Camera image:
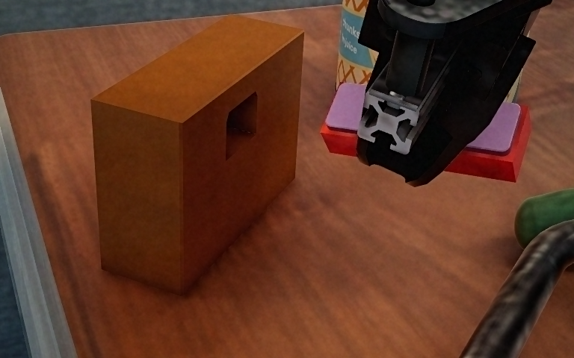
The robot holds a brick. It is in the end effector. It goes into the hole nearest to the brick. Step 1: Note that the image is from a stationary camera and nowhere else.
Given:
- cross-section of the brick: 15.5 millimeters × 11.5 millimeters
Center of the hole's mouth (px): (242, 124)
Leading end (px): (333, 115)
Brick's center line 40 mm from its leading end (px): (489, 137)
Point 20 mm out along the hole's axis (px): (315, 143)
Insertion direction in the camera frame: [-0.91, -0.25, 0.34]
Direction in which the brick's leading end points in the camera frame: [-0.89, -0.16, 0.42]
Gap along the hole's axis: 20 mm
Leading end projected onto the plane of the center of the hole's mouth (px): (264, 98)
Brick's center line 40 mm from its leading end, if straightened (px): (488, 153)

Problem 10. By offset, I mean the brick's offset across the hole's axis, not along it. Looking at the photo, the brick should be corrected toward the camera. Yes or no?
Yes

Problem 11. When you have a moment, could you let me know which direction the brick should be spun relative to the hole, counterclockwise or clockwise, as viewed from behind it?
Clockwise

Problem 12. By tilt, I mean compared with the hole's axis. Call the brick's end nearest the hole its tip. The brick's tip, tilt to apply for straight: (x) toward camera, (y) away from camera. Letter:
x

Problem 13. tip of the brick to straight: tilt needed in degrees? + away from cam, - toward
-5.0°

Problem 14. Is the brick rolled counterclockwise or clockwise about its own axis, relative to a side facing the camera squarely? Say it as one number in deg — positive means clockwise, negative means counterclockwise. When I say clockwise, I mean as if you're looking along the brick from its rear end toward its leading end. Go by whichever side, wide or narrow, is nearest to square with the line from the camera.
31.9

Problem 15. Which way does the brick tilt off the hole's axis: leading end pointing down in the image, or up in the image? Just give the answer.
Down

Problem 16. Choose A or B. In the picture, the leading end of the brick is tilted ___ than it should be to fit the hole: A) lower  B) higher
A
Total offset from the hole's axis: 13 mm
